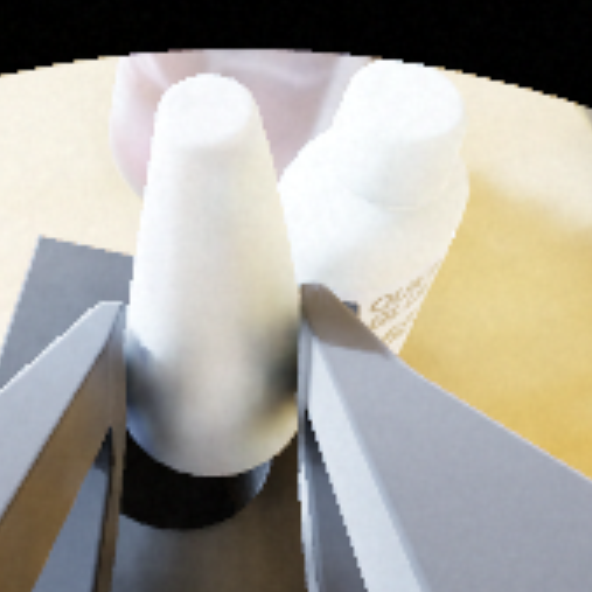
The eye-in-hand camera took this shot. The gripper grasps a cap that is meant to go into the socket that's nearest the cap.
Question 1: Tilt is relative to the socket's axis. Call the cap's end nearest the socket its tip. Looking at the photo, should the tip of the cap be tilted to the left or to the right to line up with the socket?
To the left.
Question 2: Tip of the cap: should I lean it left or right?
Left.
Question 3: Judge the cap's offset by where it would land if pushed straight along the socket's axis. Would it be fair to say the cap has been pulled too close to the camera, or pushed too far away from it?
pushed
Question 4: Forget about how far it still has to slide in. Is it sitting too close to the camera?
No
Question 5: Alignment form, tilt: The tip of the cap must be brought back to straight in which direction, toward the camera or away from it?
The tip must be brought back 8.4° toward the camera.
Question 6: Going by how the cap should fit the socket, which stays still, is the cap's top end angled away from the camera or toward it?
The top end is angled 8.4 degrees toward the camera.
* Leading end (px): (213, 389)
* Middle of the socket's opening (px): (175, 437)
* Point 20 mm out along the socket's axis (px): (201, 346)
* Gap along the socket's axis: 3.6 mm
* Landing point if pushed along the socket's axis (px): (209, 404)
